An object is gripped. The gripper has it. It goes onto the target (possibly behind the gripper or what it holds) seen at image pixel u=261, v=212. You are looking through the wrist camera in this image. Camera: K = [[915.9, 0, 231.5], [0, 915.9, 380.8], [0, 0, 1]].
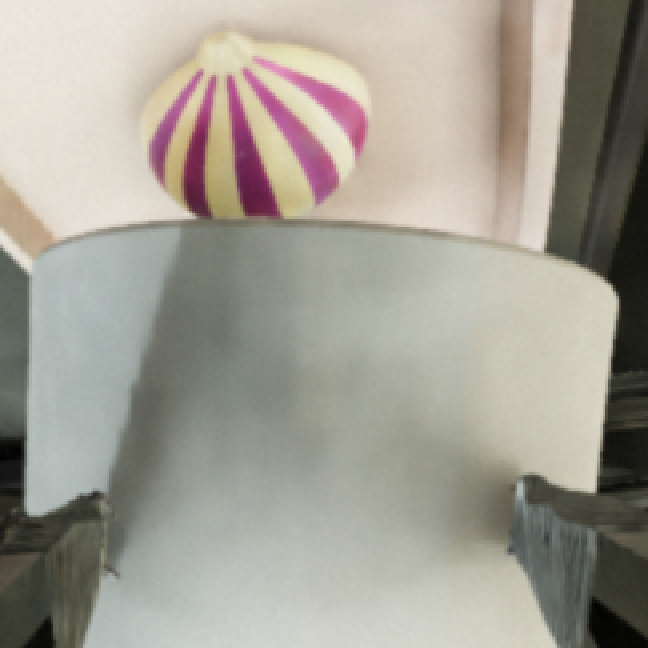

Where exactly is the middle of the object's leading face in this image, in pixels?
[316, 294]

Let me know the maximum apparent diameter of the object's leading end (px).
583

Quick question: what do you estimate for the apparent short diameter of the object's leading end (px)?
130

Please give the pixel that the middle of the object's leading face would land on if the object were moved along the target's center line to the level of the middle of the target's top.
[306, 207]

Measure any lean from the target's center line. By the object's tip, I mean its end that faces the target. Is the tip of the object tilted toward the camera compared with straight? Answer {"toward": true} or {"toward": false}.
{"toward": true}

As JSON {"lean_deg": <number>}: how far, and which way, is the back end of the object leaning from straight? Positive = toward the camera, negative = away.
{"lean_deg": -16}

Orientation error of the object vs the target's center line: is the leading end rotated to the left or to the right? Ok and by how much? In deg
9° right

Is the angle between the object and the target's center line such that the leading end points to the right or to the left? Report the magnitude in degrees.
9° right

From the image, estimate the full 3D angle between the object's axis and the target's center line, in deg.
18
